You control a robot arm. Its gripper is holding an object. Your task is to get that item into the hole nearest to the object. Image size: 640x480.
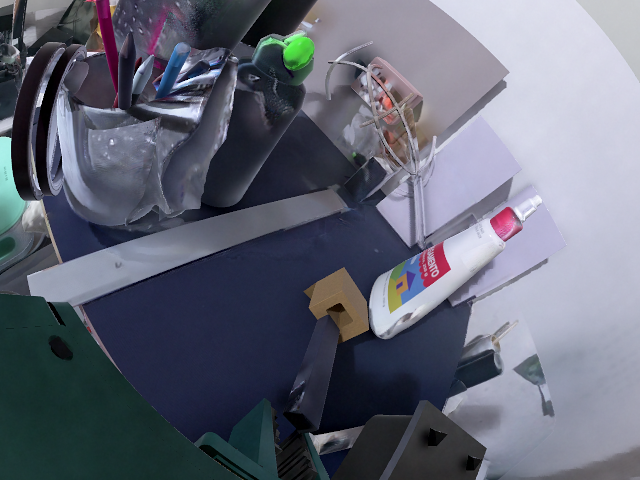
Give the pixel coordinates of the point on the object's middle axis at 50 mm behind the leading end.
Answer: (316, 368)

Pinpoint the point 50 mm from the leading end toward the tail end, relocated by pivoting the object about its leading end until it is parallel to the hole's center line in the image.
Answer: (321, 372)

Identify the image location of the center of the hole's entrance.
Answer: (339, 315)

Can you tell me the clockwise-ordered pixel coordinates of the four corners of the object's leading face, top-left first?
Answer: (317, 318), (329, 313), (340, 330), (329, 335)

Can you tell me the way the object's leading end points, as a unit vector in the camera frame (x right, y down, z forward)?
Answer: [0.17, -0.22, 0.96]

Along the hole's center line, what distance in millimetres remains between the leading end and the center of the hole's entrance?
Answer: 1.7 mm

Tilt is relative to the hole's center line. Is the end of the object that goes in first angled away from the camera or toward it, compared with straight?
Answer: away

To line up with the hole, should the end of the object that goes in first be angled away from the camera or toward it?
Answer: toward

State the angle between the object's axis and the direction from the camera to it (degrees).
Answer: 31°

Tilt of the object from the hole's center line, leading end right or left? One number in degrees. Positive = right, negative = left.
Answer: 3

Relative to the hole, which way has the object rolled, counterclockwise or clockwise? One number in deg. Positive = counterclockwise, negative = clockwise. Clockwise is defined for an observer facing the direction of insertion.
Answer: 0

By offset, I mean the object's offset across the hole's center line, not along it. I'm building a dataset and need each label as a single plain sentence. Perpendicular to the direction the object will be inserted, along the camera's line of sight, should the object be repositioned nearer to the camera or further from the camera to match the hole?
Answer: It should be repositioned nearer to the camera.

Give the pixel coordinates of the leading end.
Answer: (329, 324)

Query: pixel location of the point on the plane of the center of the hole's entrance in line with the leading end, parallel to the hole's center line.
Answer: (329, 323)

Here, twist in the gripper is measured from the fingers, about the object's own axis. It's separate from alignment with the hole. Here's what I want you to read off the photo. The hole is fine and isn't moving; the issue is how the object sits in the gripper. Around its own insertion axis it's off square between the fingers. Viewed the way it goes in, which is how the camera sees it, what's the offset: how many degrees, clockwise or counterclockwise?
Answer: 14 degrees clockwise

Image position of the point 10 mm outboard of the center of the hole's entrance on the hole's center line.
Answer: (338, 323)
